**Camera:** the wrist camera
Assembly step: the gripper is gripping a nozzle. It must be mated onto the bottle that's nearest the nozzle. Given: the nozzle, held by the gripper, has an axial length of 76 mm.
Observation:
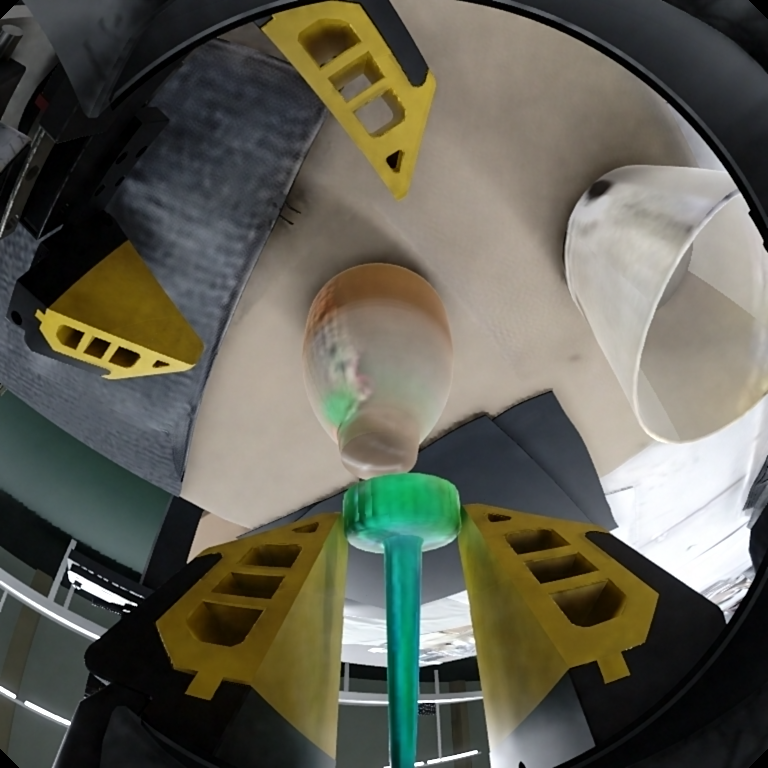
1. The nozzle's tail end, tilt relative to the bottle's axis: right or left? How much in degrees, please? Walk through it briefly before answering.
Leading end at x=400, y=497
50 mm back along its center line: x=409, y=681
If it were straight, that would be at x=408, y=680
The difference has a component of 2.2 px right
At about 4.52 px/mm, that's 2.2 / 4.52 = 0.5 mm
Its tail end leans asin(0.5 / 50) = 1° that way, so its leading end points left
Final answer: Right, 1 deg
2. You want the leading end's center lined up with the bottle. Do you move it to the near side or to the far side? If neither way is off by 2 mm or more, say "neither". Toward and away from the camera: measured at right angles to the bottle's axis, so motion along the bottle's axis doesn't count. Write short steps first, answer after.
Leading end at x=400, y=497, bottle at x=378, y=458
Gap along the axis ≈ 16.8 mm
Pushed straight on, it lands at x=398, y=453
Its miss has a component of 5.1 px to the near side
Scale that way ≈ 2.07 px/mm
Offset = 5.1 / 2.07 = 2.5 mm
Final answer: Far side
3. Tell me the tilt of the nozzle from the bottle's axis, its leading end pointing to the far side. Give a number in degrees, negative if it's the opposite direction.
-10
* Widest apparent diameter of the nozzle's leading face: 115 px
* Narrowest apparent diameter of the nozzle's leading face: 47 px
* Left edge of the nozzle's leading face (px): x=343, y=499
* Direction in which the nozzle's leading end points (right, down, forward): [-0.02, -0.74, 0.67]
